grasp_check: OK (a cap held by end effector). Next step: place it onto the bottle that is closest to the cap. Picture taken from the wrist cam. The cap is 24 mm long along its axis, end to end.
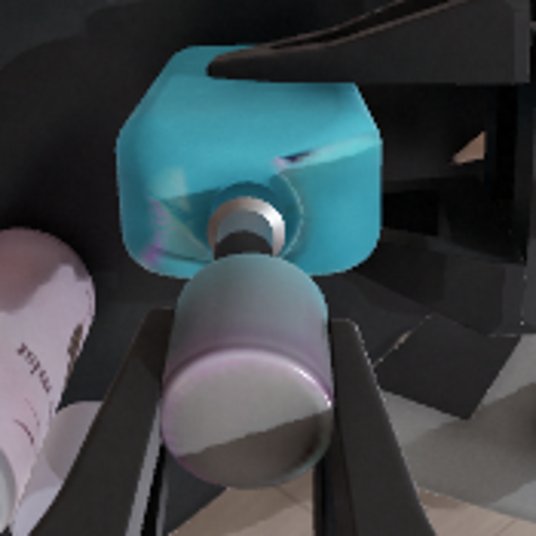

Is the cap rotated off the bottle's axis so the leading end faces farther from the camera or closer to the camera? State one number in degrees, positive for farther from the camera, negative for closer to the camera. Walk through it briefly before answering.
Leading end at [251, 320]
20 mm back along its center line: [246, 405]
If it were straight, that would be at [248, 396]
The difference has a component of 9.1 px farther from the camera
At about 6.97 px/mm, that's 9.1 / 6.97 = 1.3 mm
Its rear end leans asin(1.3 / 20) = 4° that way, so its leading end points closer to the camera
Final answer: -4

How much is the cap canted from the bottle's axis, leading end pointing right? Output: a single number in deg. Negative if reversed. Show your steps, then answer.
Leading end at [251, 320]
20 mm back along its center line: [246, 405]
If it were straight, that would be at [248, 396]
The difference has a component of 1.8 px left
At about 8.47 px/mm, that's 1.8 / 8.47 = 0.2 mm
Its rear end leans asin(0.2 / 20) = 1° that way, so its leading end points right
Final answer: +1
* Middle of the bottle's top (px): [244, 258]
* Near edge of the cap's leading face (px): [255, 253]
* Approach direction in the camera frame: [-0.04, -0.19, 0.98]
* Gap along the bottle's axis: 24.2 mm
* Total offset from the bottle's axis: 1.8 mm
